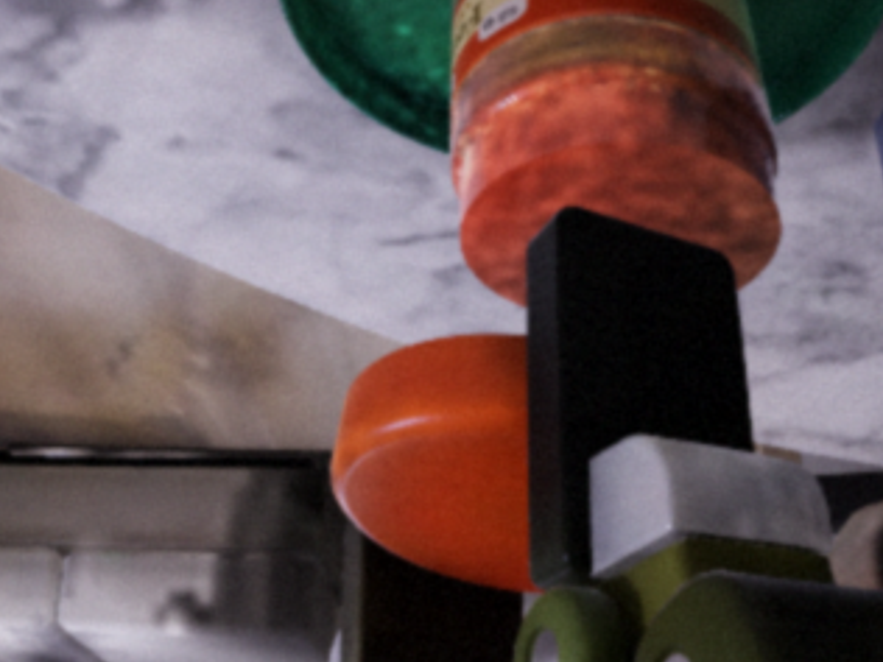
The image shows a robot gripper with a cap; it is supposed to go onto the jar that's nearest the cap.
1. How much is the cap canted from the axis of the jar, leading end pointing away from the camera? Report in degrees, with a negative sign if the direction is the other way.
5
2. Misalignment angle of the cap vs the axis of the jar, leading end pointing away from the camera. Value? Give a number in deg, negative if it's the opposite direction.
5
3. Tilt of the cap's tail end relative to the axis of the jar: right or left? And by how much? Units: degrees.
Left, 7°
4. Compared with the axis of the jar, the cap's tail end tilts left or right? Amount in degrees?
Left, 7°
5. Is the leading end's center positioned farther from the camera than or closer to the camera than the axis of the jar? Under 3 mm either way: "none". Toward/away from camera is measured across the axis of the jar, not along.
none
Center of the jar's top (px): (622, 242)
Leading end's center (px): (532, 441)
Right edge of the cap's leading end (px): (726, 456)
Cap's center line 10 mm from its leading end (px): (521, 520)
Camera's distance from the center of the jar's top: 14.8 cm
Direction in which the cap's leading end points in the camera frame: [0.10, -0.82, 0.56]
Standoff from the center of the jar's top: 26 mm
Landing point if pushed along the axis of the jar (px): (530, 249)
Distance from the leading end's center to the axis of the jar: 11 mm
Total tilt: 9°
